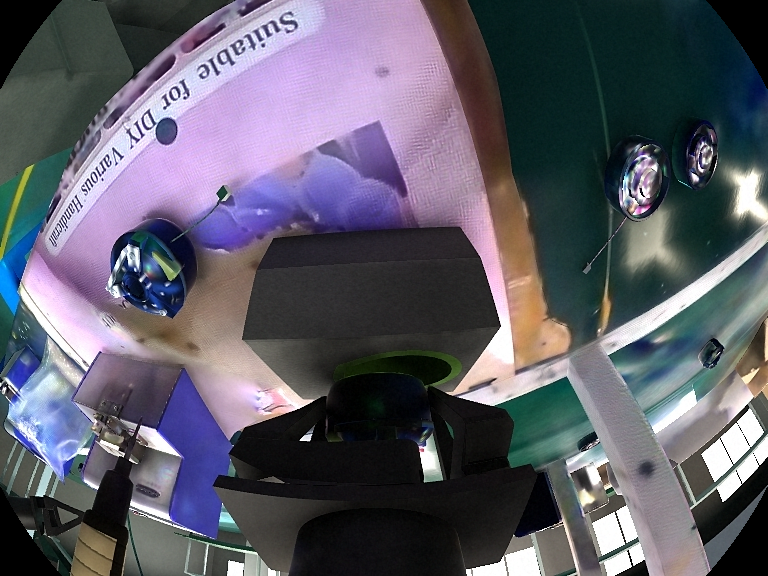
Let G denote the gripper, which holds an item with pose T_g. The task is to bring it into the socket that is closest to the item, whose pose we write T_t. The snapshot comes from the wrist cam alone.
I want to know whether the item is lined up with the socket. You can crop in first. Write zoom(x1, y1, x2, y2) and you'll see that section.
zoom(210, 220, 490, 500)
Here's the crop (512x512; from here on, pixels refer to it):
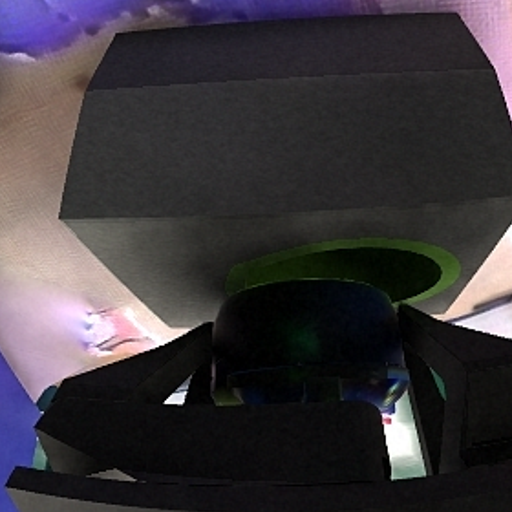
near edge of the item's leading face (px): (300, 276)

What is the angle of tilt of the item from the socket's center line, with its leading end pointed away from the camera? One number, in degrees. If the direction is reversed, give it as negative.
-1
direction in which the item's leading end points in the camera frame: [-0.06, -0.83, 0.56]

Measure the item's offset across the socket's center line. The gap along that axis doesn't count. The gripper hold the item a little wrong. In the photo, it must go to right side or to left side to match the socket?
Right side

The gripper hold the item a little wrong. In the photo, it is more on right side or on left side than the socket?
Left side

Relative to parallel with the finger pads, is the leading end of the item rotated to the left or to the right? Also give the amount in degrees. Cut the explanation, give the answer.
0°
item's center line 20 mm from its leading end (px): (308, 358)
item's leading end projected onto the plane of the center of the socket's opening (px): (304, 293)

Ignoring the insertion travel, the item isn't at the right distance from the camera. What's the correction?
Bring it closer to the camera.

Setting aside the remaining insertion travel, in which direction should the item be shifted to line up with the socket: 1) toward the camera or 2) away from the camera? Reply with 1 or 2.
1
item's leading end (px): (305, 301)
